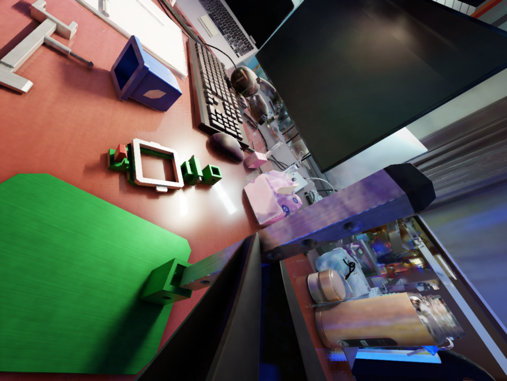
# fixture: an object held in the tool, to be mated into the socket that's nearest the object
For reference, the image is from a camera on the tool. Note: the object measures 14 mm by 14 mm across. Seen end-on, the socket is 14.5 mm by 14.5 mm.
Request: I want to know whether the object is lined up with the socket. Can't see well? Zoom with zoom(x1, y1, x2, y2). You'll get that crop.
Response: zoom(140, 230, 240, 330)
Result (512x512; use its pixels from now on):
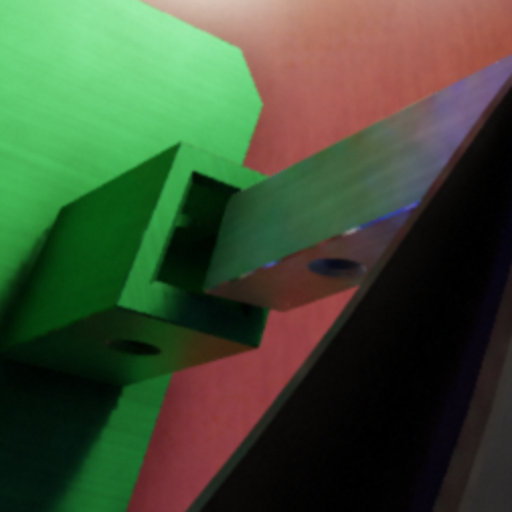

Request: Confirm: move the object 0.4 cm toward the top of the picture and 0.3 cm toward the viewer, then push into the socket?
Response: No. Turn the object 2.5° clockwise, as seen from its tail end. Then make that move, and guide it straight in.

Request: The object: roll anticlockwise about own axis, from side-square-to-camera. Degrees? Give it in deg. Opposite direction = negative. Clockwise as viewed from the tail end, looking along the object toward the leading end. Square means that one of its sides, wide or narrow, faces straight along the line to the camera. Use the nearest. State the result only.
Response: -33.0

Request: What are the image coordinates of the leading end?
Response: (248, 257)

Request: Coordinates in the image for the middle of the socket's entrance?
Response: (219, 242)

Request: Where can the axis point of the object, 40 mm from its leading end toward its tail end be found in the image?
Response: (403, 190)

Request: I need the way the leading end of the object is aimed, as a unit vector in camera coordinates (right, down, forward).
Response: [-0.72, 0.49, 0.49]

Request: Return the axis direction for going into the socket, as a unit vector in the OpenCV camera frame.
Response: [-0.73, 0.47, 0.49]

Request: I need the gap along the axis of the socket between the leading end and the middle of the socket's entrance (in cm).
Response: 0.1 cm

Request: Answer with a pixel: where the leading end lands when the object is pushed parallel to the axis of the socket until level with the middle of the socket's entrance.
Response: (244, 258)

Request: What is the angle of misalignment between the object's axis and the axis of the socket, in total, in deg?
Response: 1.1°
